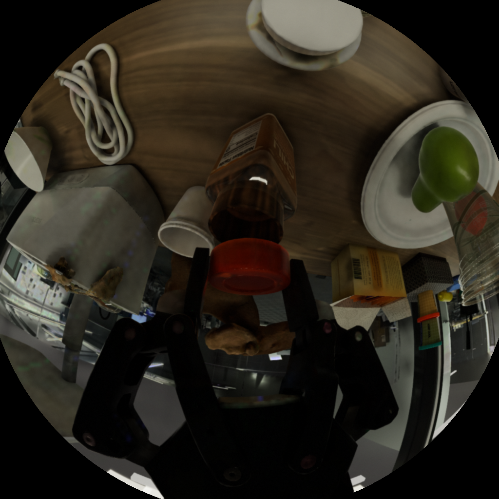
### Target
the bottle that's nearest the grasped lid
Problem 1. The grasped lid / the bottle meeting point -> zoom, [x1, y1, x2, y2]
[170, 190, 310, 330]
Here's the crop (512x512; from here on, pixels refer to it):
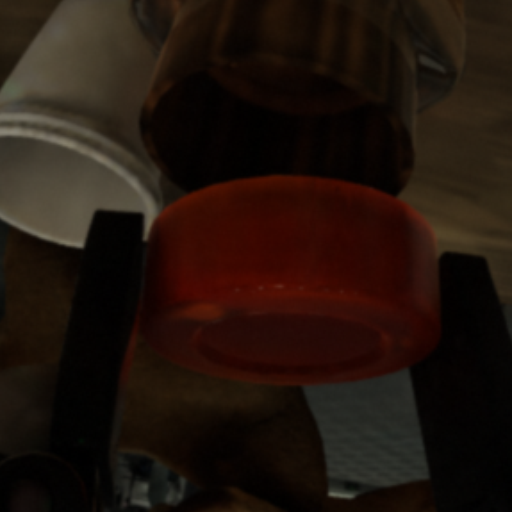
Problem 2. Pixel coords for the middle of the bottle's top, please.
[274, 153]
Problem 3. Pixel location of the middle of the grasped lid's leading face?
[292, 253]
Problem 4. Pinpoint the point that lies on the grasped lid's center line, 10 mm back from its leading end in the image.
[291, 314]
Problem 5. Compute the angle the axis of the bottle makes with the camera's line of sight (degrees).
54.2
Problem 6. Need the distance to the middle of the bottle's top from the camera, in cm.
8.9 cm
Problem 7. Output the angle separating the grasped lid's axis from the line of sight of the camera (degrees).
63.8
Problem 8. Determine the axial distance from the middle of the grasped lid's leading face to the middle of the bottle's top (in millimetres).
4.7
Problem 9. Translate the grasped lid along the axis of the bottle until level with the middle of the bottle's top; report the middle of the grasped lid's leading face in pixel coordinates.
[296, 227]
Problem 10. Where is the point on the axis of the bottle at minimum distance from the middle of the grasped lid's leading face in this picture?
[269, 182]
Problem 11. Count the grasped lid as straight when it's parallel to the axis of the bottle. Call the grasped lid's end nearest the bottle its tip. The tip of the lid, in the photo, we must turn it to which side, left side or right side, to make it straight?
right
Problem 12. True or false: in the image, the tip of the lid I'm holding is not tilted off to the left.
False
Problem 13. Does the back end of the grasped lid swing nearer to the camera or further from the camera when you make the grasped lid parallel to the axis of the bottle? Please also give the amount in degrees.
1.0 deg nearer
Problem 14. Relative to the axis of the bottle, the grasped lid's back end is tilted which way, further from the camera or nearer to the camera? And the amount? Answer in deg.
1.0 deg further
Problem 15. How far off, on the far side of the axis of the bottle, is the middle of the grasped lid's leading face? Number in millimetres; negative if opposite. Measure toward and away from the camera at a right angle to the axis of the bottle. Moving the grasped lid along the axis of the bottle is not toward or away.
18.6
